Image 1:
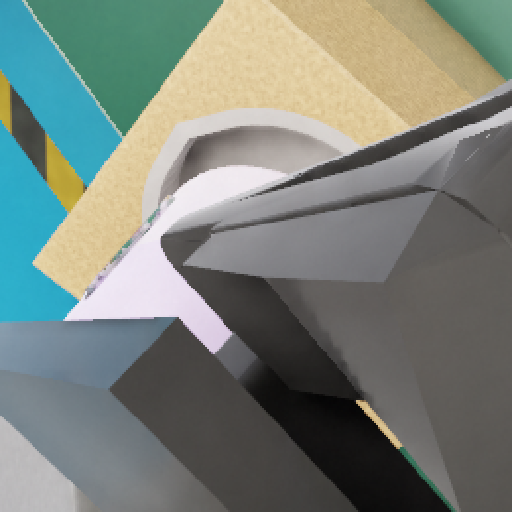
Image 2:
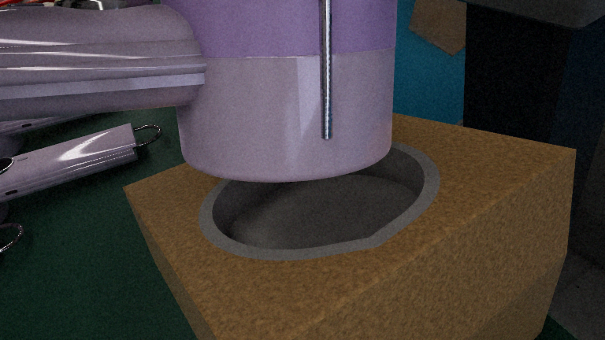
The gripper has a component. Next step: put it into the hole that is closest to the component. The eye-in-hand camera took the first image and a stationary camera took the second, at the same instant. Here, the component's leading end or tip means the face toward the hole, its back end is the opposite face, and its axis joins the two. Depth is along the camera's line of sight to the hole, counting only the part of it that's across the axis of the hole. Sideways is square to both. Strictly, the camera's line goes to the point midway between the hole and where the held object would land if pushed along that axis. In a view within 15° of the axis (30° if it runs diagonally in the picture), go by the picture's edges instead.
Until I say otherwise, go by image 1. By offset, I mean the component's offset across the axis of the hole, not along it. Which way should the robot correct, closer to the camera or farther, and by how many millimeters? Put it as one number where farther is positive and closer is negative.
+4.9 mm
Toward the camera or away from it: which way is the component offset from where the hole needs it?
Toward
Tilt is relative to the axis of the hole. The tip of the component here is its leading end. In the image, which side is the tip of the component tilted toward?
Right
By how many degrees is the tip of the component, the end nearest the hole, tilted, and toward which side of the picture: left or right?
2.5° to the right
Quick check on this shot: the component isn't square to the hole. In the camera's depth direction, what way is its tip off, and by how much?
Toward the camera, 10.5°
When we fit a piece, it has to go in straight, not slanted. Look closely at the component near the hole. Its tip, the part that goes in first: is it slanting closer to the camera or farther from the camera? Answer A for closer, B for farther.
A
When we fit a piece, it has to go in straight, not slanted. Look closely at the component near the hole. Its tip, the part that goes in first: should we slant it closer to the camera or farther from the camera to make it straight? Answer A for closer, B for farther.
B
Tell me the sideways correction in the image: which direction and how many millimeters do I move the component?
Left, 3.8 mm
